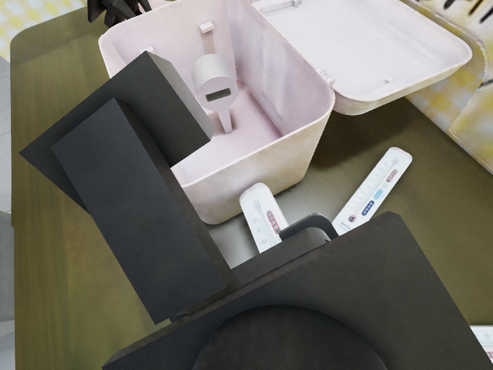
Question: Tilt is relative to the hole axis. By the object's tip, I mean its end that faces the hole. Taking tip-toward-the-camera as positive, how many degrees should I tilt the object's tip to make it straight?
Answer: 13 degrees
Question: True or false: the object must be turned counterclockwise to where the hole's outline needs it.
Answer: False
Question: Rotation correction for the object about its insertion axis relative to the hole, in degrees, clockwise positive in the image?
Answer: +22
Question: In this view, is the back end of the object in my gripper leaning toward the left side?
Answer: No
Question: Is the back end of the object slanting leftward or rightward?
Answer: It slants rightward.
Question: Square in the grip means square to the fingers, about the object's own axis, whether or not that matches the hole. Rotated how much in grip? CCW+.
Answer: +6°
